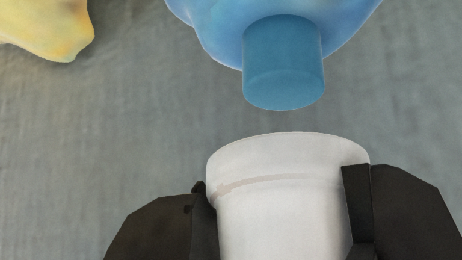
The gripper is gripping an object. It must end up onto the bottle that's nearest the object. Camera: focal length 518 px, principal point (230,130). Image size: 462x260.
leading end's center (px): (286,163)
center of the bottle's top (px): (283,92)
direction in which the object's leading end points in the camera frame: [-0.01, -0.91, 0.42]
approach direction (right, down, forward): [0.00, -0.91, 0.42]
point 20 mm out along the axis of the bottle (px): (288,195)
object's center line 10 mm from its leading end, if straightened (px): (289,227)

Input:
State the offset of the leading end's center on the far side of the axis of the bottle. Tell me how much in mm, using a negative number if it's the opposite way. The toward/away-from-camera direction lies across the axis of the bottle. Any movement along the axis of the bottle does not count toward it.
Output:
-10.1

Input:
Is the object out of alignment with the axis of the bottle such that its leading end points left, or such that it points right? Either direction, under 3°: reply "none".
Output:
none

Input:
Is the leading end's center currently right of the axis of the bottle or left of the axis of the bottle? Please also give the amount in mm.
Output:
left, 0.1 mm

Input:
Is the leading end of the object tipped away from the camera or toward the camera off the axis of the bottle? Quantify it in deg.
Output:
0°
